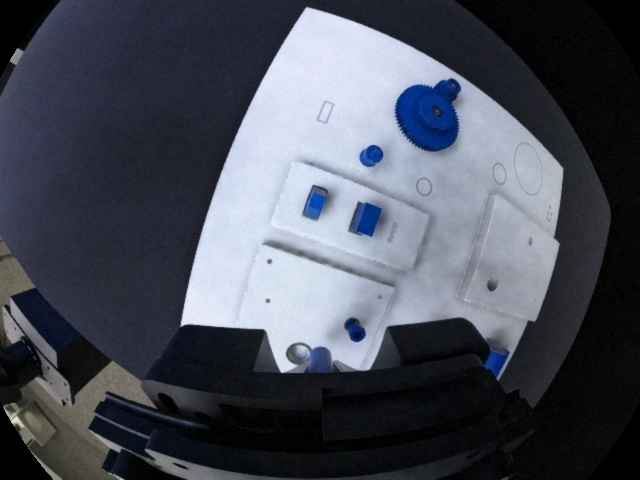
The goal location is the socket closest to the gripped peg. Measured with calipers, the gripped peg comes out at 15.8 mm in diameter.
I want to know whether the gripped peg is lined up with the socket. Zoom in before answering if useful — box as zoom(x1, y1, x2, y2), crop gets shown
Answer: zoom(260, 290, 360, 390)
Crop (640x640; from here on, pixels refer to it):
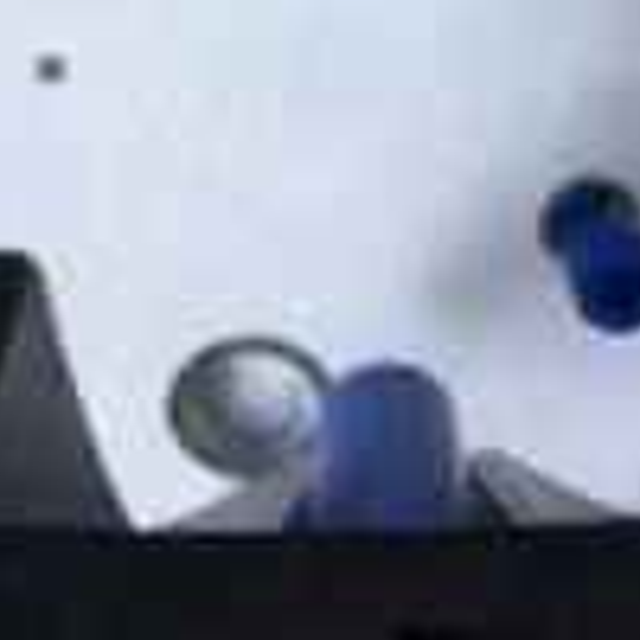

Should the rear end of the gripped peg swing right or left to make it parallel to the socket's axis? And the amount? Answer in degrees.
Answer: 4° right

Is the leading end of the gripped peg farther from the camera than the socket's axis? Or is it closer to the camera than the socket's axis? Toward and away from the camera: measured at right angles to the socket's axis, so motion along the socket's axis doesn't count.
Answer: closer

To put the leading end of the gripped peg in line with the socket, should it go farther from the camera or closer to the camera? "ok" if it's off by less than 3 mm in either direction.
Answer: farther

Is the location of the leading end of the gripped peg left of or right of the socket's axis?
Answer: right

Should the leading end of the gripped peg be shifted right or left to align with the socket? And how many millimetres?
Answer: 15.9 mm left

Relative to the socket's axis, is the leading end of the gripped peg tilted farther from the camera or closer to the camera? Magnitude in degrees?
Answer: 11° farther

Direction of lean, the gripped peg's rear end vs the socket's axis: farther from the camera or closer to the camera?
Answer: closer

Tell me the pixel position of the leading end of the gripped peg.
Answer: (387, 422)

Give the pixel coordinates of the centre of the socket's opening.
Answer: (252, 410)

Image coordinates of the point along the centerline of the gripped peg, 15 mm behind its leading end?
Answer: (389, 473)

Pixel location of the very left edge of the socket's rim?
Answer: (185, 417)

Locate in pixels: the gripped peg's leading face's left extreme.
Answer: (318, 430)

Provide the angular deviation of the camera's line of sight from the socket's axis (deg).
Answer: 32

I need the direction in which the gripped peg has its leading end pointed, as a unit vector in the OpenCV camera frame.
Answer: [-0.02, 0.09, 1.00]

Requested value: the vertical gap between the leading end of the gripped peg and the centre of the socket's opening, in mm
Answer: 19.2

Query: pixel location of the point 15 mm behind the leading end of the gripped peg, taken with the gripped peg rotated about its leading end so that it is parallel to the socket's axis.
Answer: (403, 494)

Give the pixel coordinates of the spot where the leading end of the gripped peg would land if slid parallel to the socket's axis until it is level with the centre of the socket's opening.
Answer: (369, 343)
